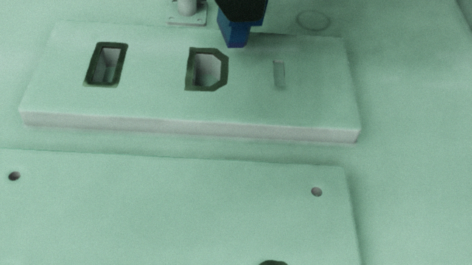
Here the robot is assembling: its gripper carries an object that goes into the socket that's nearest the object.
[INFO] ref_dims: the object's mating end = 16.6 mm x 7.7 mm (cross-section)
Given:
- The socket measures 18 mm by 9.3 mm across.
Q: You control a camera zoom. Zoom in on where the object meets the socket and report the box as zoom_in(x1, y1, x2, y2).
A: zoom_in(160, 0, 300, 140)
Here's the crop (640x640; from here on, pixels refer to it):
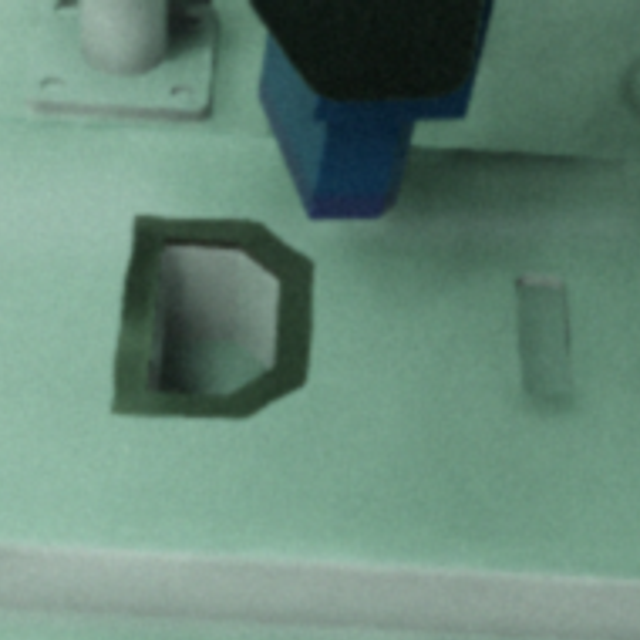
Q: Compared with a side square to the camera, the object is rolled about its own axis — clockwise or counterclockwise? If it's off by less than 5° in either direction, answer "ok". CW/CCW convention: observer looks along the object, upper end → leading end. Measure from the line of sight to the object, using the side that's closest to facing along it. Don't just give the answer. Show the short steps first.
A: Across its leading end, its midline runs from (282, 155) to (375, 154)
Square to the camera, that would run from (281, 145) to (376, 164)
So it's rolled about 22° counterclockwise
Final answer: Counterclockwise
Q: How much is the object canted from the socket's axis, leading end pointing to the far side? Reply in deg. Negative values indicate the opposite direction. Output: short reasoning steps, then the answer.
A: If it were straight, the object would be seen about 52° from end-on
It's seen about 56° from end-on
Its upper end leans 56 - 52 = 4° to the far side, so its leading end points to the near side
Final answer: -4
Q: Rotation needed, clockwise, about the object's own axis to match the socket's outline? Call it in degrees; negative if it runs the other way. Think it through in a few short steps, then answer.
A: Across its leading end, its midline runs from (282, 155) to (375, 154)
Matched to the socket, that would run from (280, 146) to (377, 163)
So it's rolled about 18° counterclockwise
Final answer: 18
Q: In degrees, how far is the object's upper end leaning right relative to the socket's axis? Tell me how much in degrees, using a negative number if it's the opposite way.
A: 6
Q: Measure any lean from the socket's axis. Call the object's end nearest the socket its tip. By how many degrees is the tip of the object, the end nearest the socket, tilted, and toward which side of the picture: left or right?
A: 6° to the left
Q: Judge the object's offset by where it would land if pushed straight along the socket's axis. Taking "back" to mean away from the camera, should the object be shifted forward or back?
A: forward
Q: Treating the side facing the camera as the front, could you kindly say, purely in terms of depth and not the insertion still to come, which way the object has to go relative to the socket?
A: Toward the front
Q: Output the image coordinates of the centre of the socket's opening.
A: (216, 316)
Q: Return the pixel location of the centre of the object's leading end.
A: (329, 154)
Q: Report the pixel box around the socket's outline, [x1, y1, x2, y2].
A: [149, 239, 278, 395]
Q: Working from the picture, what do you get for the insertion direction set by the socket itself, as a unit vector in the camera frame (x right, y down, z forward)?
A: [-0.06, 0.63, 0.77]
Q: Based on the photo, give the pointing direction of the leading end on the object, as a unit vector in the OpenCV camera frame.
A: [-0.17, 0.68, 0.72]
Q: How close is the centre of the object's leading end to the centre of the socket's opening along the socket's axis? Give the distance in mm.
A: 12.2 mm
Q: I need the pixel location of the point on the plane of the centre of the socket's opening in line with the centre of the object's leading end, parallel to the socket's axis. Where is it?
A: (320, 271)
